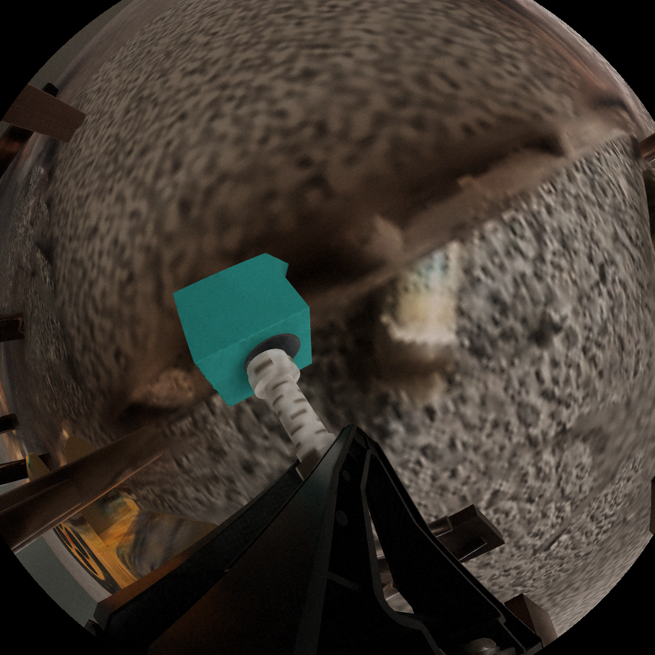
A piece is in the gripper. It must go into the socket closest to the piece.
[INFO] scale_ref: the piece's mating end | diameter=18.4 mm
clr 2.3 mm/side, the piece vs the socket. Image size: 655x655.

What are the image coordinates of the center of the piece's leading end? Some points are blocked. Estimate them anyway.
(266, 363)

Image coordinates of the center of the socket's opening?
(273, 356)

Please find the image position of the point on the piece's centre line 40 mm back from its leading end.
(320, 453)

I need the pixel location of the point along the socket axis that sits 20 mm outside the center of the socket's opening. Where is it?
(297, 395)

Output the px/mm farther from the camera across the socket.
1.3

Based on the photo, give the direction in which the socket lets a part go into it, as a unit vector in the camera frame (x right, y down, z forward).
[-0.55, -0.68, 0.49]

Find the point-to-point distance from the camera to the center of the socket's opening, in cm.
11.0 cm

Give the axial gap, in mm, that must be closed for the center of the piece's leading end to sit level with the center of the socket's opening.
4.4 mm

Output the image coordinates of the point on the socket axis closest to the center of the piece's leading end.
(278, 364)

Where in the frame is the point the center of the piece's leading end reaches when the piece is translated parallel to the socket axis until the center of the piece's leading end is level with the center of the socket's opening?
(261, 355)

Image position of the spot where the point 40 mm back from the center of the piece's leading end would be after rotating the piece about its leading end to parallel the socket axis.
(323, 453)

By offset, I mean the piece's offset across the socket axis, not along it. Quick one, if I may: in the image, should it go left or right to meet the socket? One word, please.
right

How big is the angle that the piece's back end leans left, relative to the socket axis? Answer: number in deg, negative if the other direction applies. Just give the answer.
1

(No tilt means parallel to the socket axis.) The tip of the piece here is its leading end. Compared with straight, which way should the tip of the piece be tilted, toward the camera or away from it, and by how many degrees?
Toward the camera, 3°

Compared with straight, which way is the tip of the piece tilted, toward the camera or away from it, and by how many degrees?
Away from the camera, 3°

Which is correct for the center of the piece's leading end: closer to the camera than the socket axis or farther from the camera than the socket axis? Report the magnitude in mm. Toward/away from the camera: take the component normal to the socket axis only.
closer, 5.1 mm

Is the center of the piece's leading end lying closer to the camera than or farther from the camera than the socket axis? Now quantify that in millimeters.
closer, 5.1 mm
